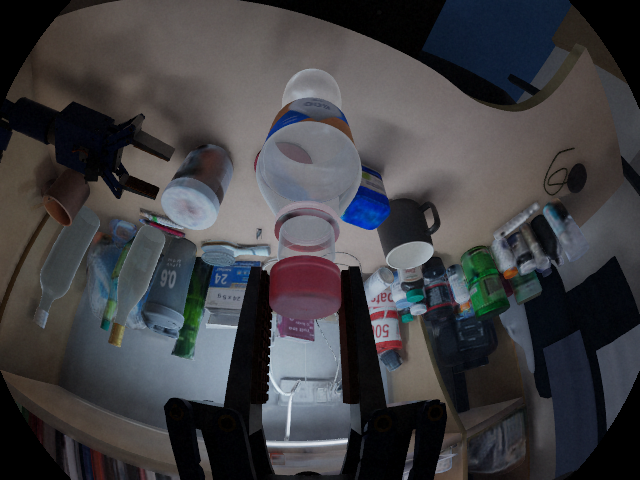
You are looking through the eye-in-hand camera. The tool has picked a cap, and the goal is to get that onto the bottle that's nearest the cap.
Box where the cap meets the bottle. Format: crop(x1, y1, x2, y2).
crop(260, 220, 370, 330)
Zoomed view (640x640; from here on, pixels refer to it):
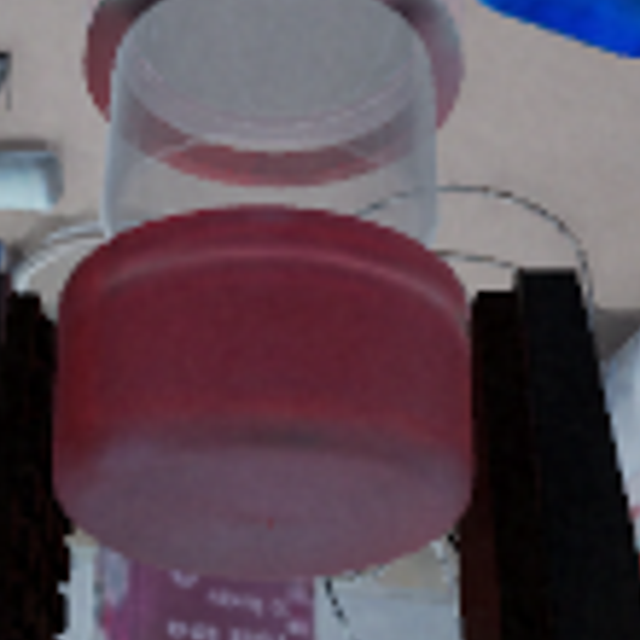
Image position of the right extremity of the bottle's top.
(439, 231)
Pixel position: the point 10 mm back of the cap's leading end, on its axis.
(263, 433)
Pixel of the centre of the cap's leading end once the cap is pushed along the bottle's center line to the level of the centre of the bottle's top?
(265, 260)
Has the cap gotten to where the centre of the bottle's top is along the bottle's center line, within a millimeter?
No
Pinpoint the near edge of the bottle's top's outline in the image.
(272, 123)
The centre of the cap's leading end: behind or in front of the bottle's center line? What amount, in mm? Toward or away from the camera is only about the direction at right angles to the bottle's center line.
Behind, 5 mm
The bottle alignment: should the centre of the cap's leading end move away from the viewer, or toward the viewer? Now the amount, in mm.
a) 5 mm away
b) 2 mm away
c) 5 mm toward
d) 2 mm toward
c
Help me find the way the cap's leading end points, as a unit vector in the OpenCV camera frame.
[-0.02, -0.79, 0.62]
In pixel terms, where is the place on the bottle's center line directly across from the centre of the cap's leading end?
(268, 285)
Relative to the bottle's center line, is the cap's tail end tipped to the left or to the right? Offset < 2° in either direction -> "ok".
ok
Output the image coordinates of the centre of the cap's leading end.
(264, 316)
